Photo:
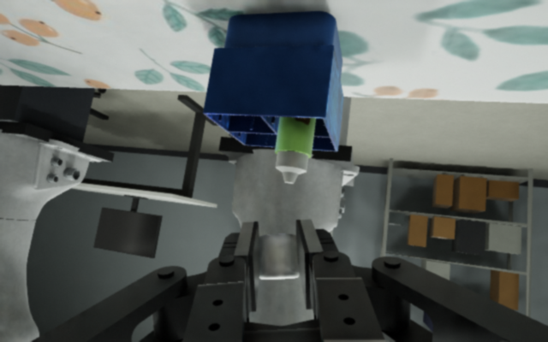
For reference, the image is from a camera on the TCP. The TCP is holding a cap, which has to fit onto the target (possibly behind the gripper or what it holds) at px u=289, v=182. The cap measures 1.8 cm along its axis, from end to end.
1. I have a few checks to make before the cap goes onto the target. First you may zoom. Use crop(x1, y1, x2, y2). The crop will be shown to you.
crop(190, 150, 340, 300)
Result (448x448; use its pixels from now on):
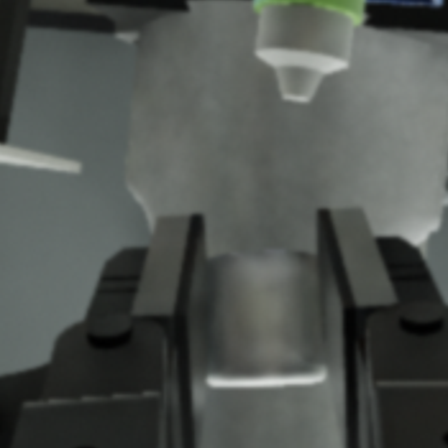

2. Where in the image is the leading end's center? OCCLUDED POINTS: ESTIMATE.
(261, 259)

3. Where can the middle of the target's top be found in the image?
(296, 98)

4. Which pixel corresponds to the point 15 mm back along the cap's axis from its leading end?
(265, 360)

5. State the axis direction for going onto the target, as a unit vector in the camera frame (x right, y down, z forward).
[0.14, -0.98, 0.16]

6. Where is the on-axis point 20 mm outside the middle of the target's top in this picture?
(279, 222)

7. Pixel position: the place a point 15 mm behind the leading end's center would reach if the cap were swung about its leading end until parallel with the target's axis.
(248, 358)

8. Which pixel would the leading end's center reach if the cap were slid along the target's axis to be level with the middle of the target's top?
(283, 94)

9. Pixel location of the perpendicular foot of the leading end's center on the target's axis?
(274, 261)

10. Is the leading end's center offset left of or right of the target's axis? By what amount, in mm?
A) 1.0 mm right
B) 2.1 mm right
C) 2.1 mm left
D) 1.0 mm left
C

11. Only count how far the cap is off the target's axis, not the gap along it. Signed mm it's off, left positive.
2.1 mm

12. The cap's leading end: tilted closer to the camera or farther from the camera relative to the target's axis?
Farther

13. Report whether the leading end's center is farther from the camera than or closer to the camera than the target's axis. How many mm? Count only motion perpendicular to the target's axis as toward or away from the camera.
Hard to tell from this view: probably between 6.0 mm closer and 7.0 mm farther. I'd look again from closer, or from another side.

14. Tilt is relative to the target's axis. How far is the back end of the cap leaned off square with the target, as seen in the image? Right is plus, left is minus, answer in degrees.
10°

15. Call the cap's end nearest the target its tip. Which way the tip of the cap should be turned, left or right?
It should be turned to the right.

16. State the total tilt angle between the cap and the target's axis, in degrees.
14°
